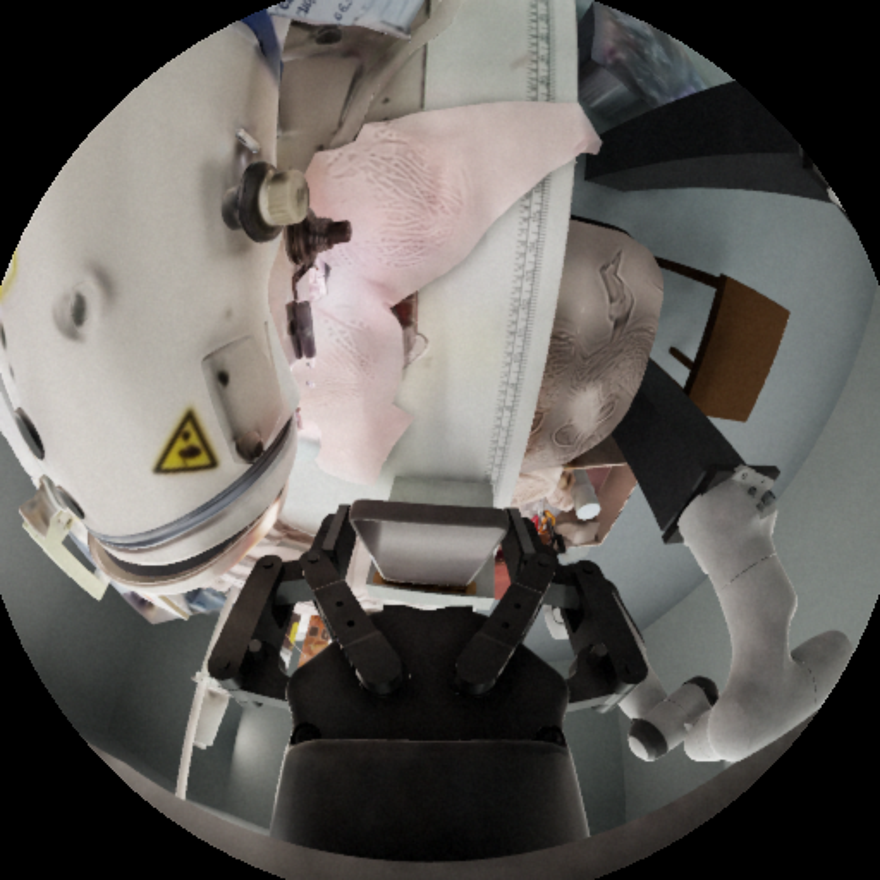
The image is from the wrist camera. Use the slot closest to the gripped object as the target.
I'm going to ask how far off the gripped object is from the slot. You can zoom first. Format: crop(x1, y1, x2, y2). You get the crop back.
crop(320, 370, 580, 630)
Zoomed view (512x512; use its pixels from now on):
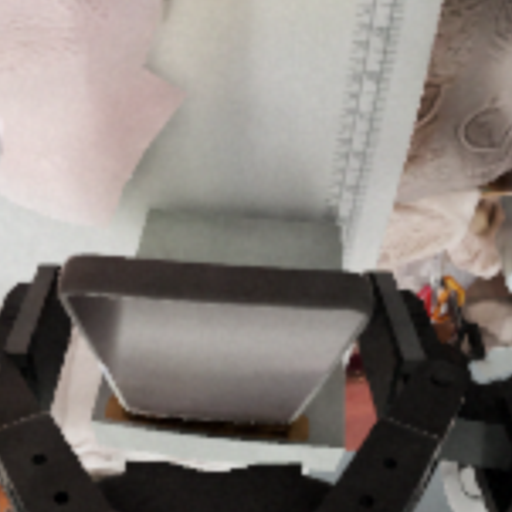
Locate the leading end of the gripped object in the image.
x=210, y=409
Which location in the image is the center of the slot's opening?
x=207, y=419
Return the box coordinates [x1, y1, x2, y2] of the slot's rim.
[121, 397, 292, 437]
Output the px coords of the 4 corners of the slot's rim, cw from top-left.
x=126, y=397, x=292, y=416, x=291, y=437, x=121, y=418
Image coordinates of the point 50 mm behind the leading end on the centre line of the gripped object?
x=211, y=385
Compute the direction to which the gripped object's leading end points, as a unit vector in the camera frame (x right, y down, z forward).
[-0.05, 0.58, 0.81]
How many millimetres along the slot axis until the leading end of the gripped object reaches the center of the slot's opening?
Unclear from this far: probably 0 to 21 mm. A closer look would help.
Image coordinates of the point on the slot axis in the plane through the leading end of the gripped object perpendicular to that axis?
x=207, y=417
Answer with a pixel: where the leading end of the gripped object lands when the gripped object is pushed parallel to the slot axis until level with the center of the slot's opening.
x=210, y=411
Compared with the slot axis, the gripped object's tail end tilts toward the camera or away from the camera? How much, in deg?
toward, 17 degrees
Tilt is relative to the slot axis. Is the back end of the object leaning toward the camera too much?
Yes
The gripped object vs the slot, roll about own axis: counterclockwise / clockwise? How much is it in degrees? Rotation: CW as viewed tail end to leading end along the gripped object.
counterclockwise, 3 degrees
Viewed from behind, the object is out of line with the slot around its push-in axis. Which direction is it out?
Counterclockwise
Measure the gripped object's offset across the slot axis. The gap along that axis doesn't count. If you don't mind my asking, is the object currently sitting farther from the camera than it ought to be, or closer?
farther
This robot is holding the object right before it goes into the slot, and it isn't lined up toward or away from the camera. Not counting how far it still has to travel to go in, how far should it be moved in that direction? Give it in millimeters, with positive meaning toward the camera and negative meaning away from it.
+3.9 mm
